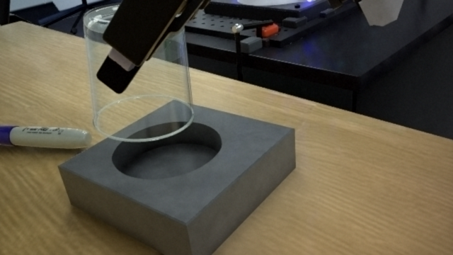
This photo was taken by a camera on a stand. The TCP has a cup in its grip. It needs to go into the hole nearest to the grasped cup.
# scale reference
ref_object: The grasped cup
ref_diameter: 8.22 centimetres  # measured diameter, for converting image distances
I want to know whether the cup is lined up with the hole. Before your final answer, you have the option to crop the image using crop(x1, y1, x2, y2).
crop(30, 10, 270, 250)
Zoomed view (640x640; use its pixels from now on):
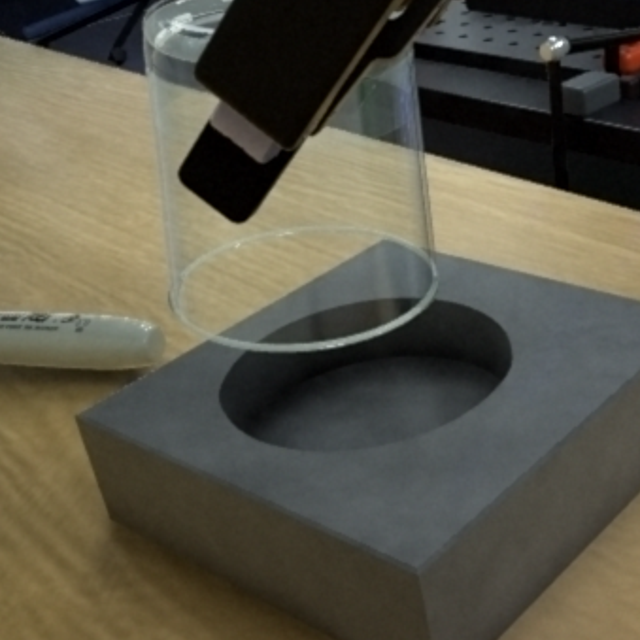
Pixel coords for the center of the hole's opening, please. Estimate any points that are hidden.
(367, 366)
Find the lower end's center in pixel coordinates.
(306, 288)
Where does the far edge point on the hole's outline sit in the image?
(351, 303)
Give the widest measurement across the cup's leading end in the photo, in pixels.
269
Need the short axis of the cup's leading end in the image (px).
120
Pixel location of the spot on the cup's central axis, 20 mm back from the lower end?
(300, 229)
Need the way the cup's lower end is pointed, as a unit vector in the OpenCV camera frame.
[0.00, 0.88, 0.48]
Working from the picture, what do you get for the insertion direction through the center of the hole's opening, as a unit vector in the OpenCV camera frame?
[0.10, 0.88, 0.47]
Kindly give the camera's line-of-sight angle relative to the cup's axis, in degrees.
62.9
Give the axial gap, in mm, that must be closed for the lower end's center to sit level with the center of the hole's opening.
13.7 mm
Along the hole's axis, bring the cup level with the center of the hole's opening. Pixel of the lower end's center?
(315, 326)
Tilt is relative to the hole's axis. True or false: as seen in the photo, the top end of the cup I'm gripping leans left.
False
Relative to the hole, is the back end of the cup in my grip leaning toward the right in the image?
Yes
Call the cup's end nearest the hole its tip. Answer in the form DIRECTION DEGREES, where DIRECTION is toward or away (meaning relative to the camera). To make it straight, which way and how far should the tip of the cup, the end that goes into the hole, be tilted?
toward 1.9
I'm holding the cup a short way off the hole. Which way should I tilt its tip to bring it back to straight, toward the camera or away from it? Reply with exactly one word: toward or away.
toward
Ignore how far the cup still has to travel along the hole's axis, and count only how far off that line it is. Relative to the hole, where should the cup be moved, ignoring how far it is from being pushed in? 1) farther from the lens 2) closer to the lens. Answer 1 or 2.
2
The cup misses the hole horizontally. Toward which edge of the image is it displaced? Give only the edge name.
left
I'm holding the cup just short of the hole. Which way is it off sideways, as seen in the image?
Left.
